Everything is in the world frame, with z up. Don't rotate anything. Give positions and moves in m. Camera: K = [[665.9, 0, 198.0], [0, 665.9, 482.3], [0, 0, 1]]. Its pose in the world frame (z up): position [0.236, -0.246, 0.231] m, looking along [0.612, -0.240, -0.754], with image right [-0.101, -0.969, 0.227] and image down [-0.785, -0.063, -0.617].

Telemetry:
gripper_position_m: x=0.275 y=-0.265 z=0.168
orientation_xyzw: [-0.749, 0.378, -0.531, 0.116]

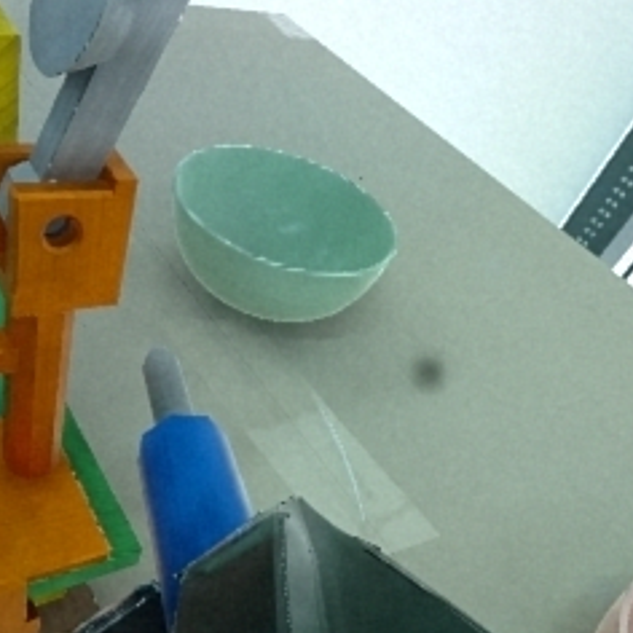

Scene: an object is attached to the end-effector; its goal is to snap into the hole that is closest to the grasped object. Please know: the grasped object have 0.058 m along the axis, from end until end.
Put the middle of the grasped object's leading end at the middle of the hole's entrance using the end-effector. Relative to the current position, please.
x=0.030 y=0.016 z=0.001
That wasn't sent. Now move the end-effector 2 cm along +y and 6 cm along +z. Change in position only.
x=0.000 y=0.020 z=0.060
